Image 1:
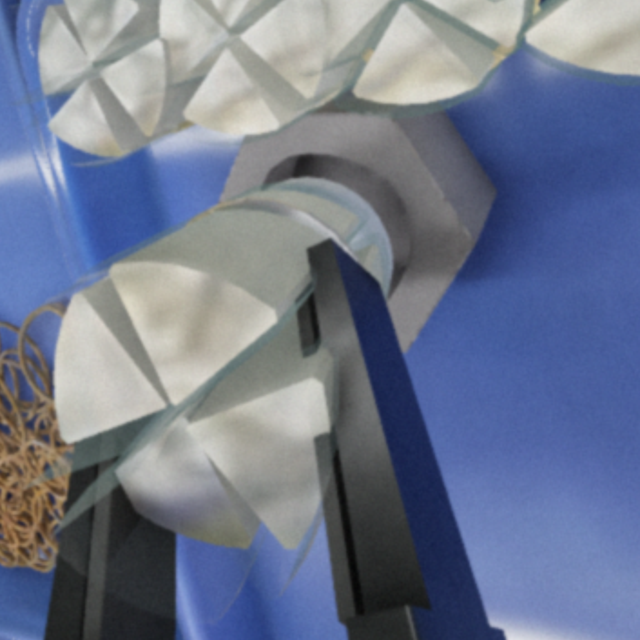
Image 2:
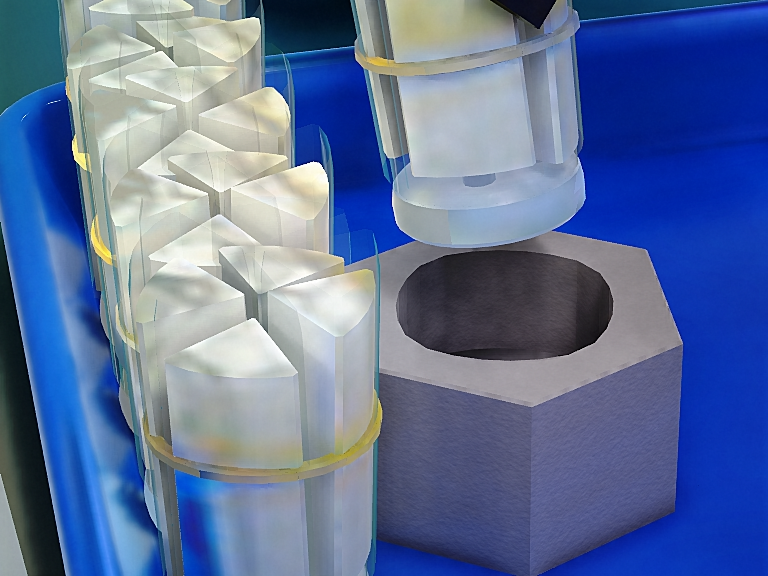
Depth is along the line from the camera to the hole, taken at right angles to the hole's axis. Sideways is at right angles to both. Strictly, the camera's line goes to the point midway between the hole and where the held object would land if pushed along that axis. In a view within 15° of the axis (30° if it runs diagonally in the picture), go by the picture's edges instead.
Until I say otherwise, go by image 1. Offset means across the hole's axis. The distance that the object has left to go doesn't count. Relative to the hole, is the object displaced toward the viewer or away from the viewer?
Toward the viewer
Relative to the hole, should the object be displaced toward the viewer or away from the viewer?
Away from the viewer
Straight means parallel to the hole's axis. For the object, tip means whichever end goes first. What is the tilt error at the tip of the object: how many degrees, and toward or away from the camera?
10° away from the camera
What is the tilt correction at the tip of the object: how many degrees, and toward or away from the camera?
10° toward the camera
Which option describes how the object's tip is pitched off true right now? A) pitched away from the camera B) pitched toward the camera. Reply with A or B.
A
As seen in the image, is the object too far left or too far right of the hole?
Too far right
